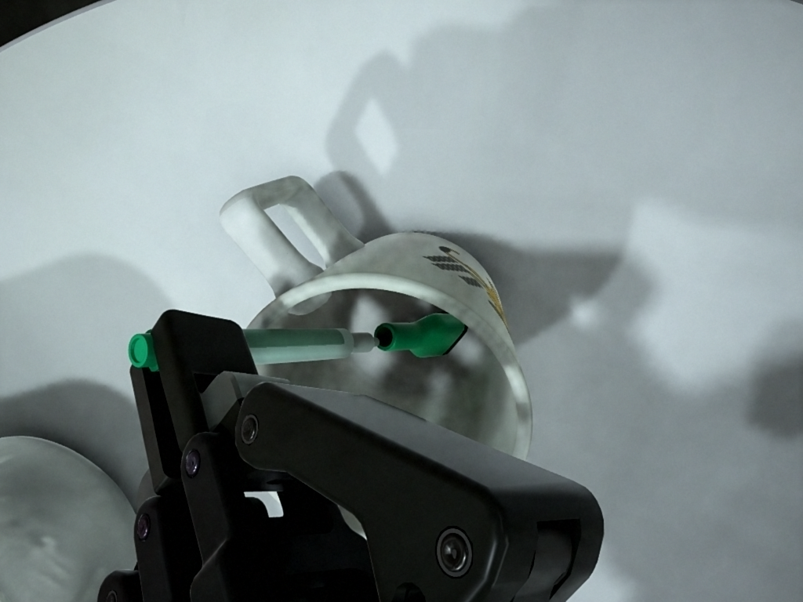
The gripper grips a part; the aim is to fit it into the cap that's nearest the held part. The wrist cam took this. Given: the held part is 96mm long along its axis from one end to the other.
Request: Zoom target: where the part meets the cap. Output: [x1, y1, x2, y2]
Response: [320, 280, 420, 380]
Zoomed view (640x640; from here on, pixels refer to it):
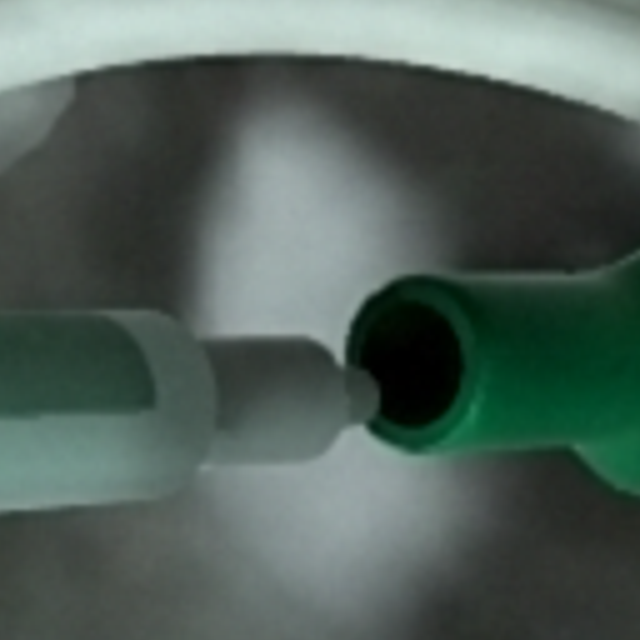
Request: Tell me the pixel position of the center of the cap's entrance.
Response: (411, 364)
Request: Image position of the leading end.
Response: (388, 395)
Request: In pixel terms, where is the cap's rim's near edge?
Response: (463, 362)
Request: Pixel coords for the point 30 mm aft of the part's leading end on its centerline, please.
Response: (34, 408)
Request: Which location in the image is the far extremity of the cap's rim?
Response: (359, 367)
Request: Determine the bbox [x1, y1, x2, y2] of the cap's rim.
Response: [360, 301, 462, 428]
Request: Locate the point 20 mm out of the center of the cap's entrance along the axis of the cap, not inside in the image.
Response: (184, 373)
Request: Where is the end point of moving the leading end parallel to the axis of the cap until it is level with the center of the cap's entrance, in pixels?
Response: (396, 395)
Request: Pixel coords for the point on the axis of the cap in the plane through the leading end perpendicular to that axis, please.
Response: (403, 365)
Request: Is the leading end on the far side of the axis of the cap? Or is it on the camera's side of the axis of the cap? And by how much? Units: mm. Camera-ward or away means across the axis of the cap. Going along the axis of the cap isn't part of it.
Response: far side, 1 mm
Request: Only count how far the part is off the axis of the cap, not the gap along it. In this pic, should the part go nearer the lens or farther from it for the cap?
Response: Nearer
